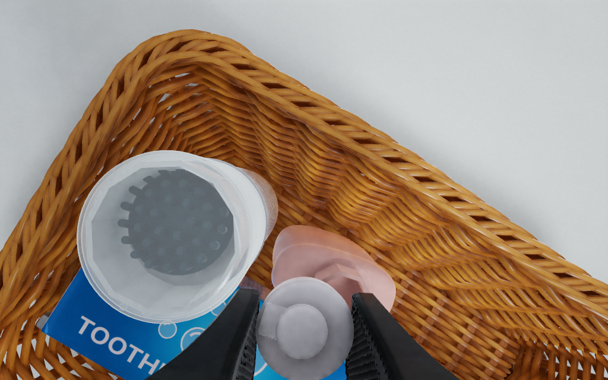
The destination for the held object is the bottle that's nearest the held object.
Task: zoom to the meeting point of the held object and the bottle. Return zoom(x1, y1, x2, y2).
zoom(160, 120, 420, 380)
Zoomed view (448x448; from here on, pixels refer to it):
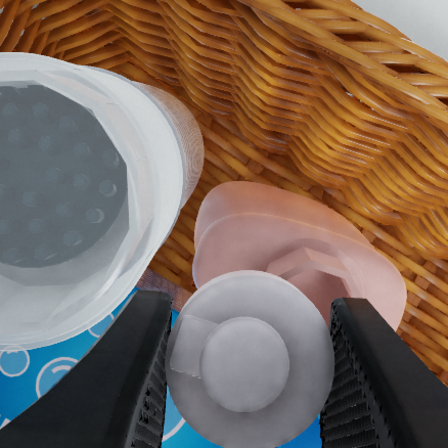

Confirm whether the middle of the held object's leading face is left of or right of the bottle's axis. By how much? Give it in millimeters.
left, 12.9 mm

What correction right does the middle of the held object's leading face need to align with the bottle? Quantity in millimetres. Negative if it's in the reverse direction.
+12.9

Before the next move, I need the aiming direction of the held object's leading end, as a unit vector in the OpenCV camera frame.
[-0.03, 0.14, 0.99]

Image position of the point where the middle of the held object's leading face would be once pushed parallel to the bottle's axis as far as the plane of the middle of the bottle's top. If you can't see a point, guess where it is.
(245, 323)

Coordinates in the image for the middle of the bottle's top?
(314, 314)

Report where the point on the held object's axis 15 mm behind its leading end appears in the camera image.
(250, 364)

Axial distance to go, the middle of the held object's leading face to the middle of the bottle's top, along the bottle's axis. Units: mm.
13.9 mm

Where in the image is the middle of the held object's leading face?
(247, 346)

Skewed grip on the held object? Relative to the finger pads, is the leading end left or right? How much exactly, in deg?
right, 1.1 deg

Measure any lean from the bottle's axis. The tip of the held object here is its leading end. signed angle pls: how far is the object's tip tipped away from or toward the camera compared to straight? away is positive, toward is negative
+8.3°

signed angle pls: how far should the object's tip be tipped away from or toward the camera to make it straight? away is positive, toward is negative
-8.3°

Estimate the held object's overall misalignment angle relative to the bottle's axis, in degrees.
8.5 deg
